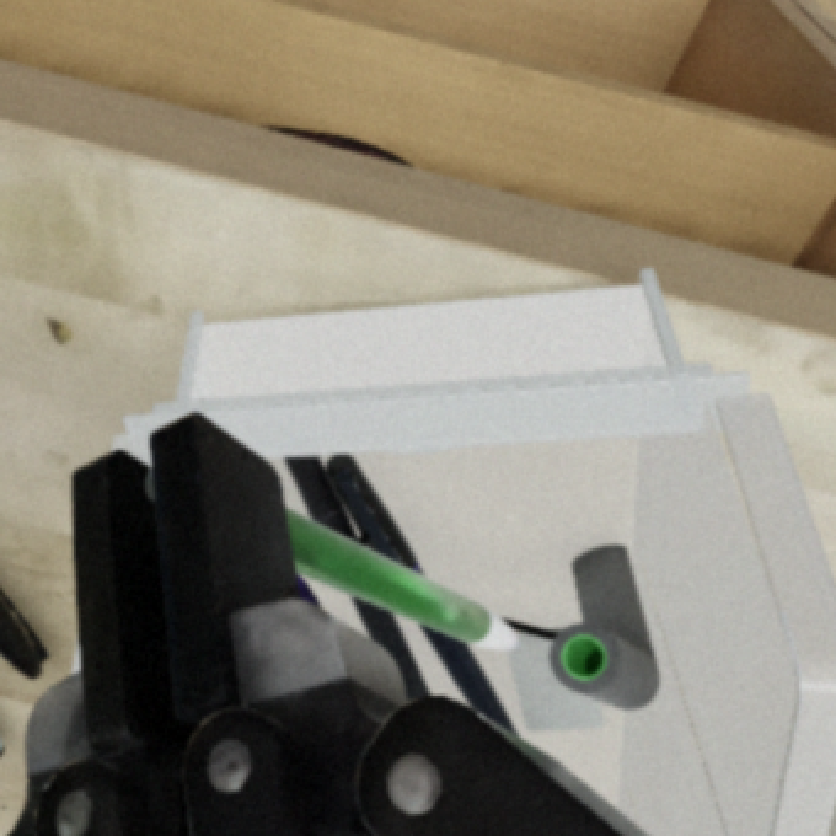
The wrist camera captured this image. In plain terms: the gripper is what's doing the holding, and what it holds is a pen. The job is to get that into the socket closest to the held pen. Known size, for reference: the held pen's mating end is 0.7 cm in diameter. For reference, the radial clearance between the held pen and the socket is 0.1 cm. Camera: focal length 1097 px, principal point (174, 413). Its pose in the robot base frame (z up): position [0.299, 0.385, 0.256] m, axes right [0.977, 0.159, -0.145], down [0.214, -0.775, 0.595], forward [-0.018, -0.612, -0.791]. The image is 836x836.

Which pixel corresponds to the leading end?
(517, 644)
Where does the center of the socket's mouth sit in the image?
(583, 657)
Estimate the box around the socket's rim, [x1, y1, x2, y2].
[564, 638, 603, 676]
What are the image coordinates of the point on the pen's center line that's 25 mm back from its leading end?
(482, 627)
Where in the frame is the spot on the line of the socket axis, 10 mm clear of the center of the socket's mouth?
(571, 651)
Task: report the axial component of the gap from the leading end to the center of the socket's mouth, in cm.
1.7
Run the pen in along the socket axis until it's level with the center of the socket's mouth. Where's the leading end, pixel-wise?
(540, 653)
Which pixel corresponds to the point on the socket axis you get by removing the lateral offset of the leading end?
(563, 647)
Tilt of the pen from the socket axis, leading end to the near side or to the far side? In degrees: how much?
1° to the far side
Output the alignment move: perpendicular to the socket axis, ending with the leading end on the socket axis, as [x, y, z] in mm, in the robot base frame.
[8.2, 5.4, 3.3]
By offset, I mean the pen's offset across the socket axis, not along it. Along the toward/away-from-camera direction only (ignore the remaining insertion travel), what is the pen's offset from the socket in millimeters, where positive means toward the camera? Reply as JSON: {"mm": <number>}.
{"mm": -10}
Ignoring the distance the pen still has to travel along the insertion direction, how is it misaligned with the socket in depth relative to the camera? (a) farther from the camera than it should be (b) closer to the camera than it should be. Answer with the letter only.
a
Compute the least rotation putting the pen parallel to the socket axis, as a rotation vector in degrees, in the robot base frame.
[0, -1, 1]
